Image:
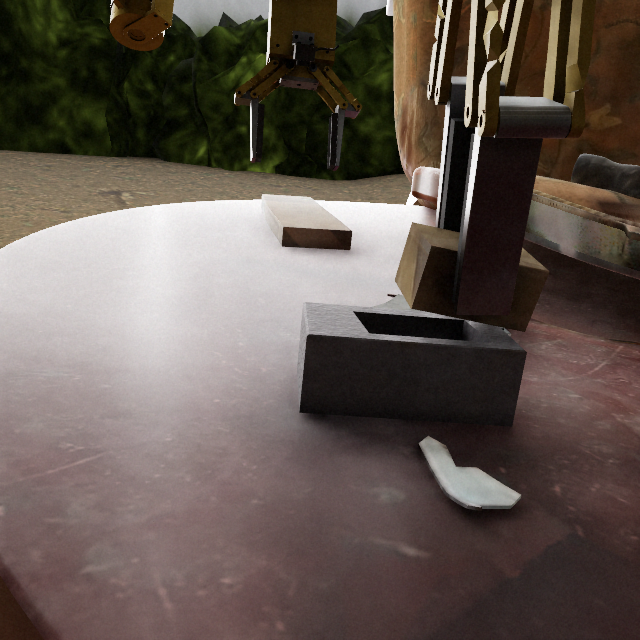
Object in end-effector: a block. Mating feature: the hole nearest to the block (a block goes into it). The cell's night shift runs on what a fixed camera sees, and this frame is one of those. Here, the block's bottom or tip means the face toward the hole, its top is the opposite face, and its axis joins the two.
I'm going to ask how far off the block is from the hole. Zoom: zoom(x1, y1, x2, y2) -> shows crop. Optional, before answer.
zoom(300, 90, 640, 430)
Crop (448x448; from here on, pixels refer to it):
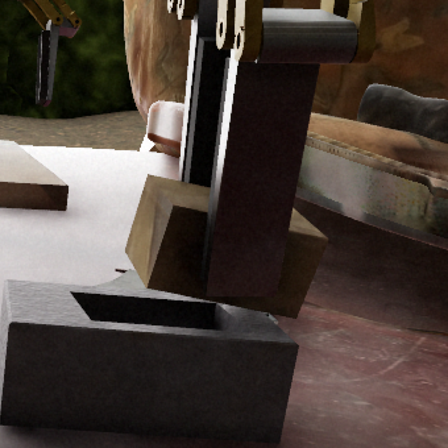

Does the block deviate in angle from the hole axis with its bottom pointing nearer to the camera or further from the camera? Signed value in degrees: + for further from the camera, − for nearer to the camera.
7.0

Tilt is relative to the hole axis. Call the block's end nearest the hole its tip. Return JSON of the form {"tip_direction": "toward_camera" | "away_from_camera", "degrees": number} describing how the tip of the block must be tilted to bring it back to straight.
{"tip_direction": "toward_camera", "degrees": 7.0}

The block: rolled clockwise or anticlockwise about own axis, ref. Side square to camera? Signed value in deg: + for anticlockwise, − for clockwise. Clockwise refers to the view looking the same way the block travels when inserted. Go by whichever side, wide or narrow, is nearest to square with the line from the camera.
19.2

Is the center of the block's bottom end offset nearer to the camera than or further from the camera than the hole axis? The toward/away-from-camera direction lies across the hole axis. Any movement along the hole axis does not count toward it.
further

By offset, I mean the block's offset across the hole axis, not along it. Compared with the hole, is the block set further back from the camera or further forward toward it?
Further back

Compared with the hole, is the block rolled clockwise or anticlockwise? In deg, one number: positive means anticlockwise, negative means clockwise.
-0.6

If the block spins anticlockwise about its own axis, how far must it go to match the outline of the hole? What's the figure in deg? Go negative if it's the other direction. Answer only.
0.6

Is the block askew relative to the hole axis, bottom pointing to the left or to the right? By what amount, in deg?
9.2° left

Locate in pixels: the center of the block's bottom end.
(207, 283)

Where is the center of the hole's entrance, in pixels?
(157, 311)

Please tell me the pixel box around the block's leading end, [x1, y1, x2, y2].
[124, 250, 296, 319]

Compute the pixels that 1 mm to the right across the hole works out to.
3.1

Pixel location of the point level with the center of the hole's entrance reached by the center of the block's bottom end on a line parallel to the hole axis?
(203, 308)

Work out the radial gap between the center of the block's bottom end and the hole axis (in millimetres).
18.6
